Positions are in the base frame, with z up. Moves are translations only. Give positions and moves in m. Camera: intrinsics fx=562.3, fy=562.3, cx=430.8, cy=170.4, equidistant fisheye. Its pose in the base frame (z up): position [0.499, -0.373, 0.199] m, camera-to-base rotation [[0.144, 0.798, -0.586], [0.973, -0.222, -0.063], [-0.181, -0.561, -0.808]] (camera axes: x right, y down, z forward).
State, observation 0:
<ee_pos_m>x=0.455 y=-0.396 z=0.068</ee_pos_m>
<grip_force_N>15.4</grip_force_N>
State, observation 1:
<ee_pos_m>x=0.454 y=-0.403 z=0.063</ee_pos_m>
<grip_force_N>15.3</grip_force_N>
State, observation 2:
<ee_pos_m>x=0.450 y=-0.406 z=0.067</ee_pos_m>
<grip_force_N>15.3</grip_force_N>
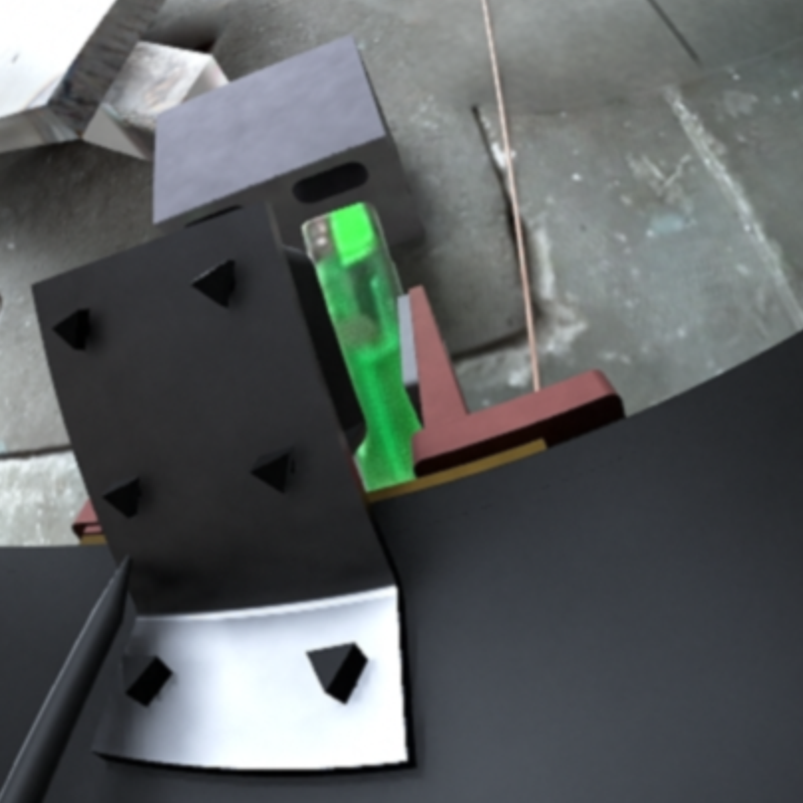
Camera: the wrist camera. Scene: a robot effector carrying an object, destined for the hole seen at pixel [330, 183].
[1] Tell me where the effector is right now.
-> x=0.450 y=-0.406 z=0.067

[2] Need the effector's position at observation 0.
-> x=0.455 y=-0.396 z=0.068

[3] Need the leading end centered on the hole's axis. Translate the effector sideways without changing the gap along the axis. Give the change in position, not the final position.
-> x=0.000 y=-0.003 z=-0.016
